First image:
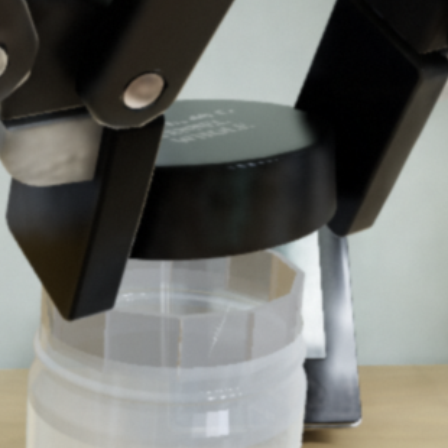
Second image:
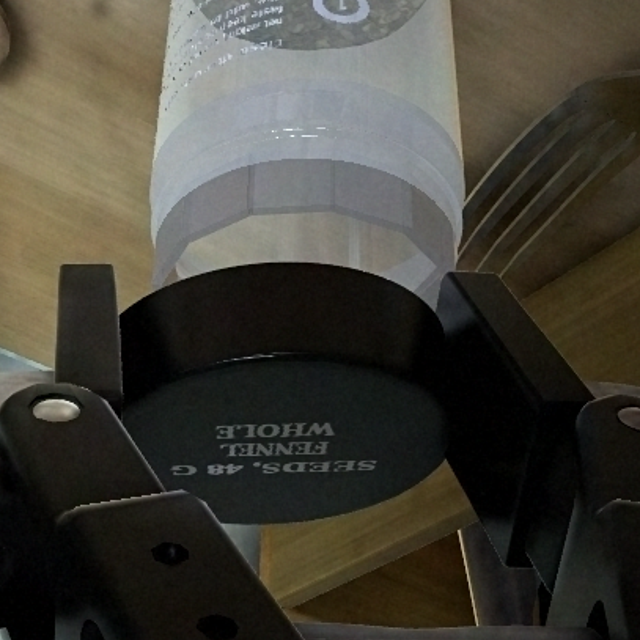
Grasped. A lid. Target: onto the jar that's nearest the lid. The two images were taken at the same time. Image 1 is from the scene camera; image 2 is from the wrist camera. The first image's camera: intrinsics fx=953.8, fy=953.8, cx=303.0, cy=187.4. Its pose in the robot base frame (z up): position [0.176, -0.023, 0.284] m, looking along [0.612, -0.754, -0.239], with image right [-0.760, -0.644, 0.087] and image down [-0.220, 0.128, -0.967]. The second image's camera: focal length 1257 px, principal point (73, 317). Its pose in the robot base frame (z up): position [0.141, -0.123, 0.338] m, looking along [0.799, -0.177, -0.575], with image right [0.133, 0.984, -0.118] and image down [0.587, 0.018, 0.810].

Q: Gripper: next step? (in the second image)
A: Tilt the lid's tail end 6 degrees to the left and 2 degrees nearer to the camera, pivoting on its leading end. Shift the lid 4.6 mm to the right and 2.4 mm nearer to the camera. Then guide it straight on.
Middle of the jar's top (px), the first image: (176, 269)
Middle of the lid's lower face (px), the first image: (191, 208)
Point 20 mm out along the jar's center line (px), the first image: (183, 146)
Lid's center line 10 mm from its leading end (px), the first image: (188, 148)
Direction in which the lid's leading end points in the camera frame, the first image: [0.01, 0.96, 0.29]
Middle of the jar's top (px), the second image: (301, 302)
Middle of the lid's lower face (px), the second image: (266, 363)
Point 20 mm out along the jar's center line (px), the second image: (299, 427)
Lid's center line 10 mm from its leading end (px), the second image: (271, 428)
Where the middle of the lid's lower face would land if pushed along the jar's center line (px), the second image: (268, 311)
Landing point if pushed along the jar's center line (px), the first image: (188, 259)
